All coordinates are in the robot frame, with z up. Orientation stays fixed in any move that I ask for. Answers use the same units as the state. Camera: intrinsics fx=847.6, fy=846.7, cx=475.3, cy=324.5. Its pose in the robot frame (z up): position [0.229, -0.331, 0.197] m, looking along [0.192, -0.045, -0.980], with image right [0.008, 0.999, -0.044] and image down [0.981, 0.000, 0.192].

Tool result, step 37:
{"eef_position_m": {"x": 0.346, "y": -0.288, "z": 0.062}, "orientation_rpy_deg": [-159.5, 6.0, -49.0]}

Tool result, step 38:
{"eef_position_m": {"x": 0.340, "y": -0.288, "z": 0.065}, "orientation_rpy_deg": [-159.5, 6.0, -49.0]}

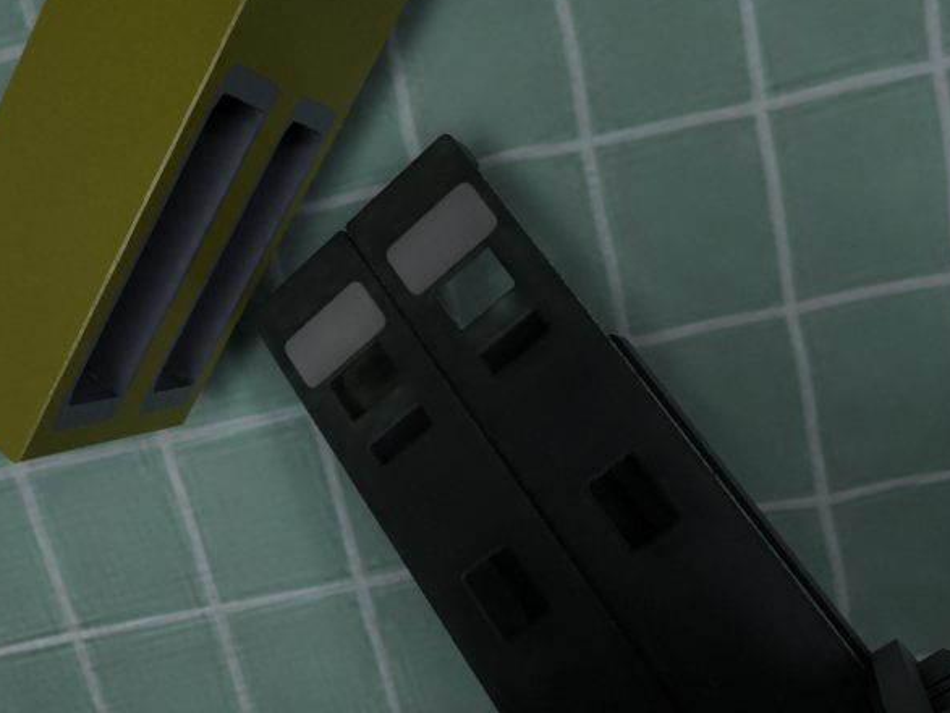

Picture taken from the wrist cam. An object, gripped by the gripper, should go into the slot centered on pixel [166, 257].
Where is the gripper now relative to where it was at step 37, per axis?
{"x": -0.006, "y": 0.000, "z": 0.003}

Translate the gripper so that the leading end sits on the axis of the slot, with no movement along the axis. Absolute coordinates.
{"x": 0.348, "y": -0.305, "z": 0.101}
